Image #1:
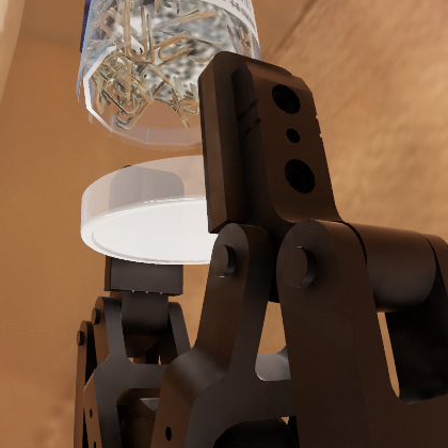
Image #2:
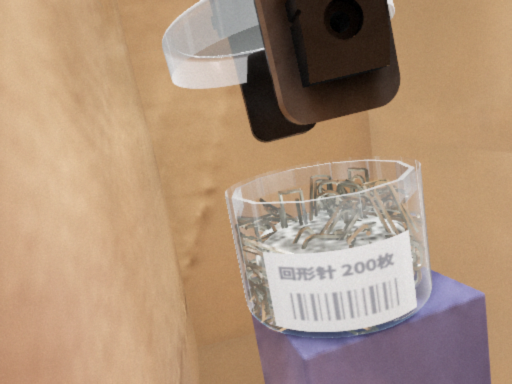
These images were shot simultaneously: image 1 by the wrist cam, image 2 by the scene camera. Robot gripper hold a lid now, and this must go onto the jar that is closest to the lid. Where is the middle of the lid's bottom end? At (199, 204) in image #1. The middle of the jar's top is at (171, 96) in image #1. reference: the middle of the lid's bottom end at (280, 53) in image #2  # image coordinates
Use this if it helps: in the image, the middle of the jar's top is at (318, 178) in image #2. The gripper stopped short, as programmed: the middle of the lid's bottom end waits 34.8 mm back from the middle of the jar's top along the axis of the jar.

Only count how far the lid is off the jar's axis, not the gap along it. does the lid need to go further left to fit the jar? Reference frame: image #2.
no

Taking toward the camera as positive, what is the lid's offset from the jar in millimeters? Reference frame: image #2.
4.6 mm

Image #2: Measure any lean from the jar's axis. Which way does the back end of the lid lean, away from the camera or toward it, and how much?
Away from the camera, 6 degrees.

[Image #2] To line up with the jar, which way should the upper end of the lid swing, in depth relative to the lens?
Toward the lens

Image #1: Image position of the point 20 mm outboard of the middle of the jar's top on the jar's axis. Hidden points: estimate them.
(171, 155)

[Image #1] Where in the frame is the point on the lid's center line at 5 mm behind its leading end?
(200, 223)

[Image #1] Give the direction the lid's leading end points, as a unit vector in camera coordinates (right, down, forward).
[-0.04, -0.90, 0.43]

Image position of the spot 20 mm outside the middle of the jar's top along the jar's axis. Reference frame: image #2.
(308, 107)

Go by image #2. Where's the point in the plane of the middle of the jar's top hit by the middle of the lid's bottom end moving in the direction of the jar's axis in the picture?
(300, 184)

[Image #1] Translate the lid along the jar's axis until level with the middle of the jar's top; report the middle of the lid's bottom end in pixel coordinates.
(195, 95)
